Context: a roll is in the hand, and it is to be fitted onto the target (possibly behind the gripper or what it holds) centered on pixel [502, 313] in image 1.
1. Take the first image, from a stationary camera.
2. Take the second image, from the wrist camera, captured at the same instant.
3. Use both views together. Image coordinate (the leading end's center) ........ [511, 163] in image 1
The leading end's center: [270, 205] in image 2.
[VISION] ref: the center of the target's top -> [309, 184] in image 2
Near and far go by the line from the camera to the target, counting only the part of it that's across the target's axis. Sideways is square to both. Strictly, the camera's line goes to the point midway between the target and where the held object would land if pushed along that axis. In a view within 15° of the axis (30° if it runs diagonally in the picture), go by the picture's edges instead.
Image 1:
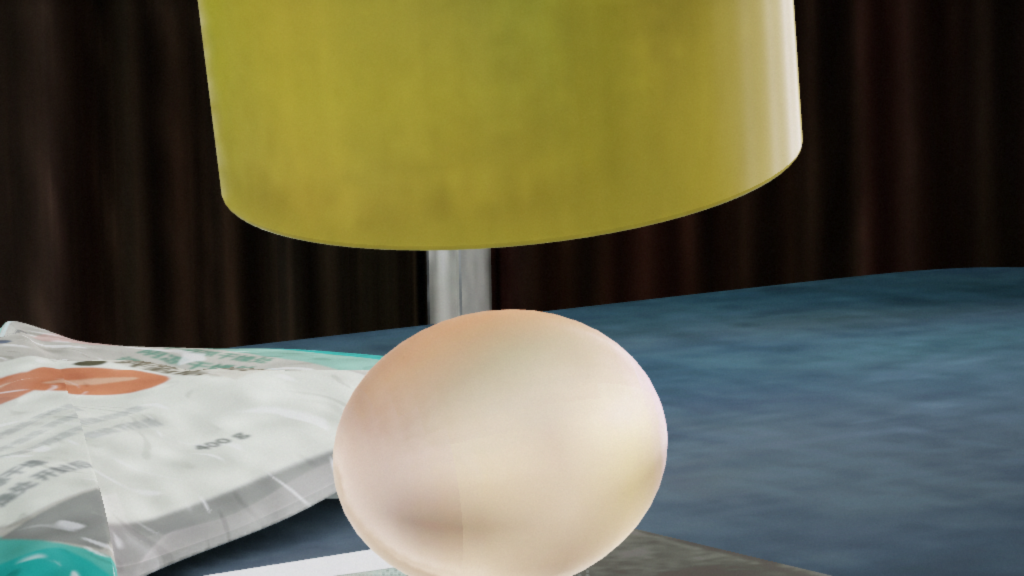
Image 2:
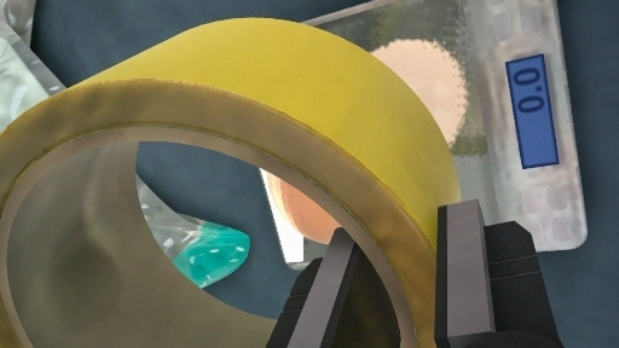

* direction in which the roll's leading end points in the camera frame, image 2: [0.23, -0.43, 0.87]
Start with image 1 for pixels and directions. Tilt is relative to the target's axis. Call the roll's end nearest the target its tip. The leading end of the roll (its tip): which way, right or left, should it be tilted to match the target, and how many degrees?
Left, 3°
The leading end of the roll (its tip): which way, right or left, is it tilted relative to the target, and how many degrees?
Right, 3°
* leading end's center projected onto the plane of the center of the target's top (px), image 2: [307, 175]
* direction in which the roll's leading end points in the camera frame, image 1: [0.09, 0.95, 0.30]
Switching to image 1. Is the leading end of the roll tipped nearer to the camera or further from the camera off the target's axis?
further
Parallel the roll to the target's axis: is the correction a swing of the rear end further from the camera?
yes
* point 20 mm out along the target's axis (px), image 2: [282, 206]
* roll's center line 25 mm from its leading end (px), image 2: [239, 255]
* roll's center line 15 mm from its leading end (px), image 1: [503, 80]
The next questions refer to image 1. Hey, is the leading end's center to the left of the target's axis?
no
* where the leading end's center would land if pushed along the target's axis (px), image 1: [516, 311]
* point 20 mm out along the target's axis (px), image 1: [498, 200]
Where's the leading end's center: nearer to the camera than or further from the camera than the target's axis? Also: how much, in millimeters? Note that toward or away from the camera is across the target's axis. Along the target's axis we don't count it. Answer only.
further, 1.5 mm
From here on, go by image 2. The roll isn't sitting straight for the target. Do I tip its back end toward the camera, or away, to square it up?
Away
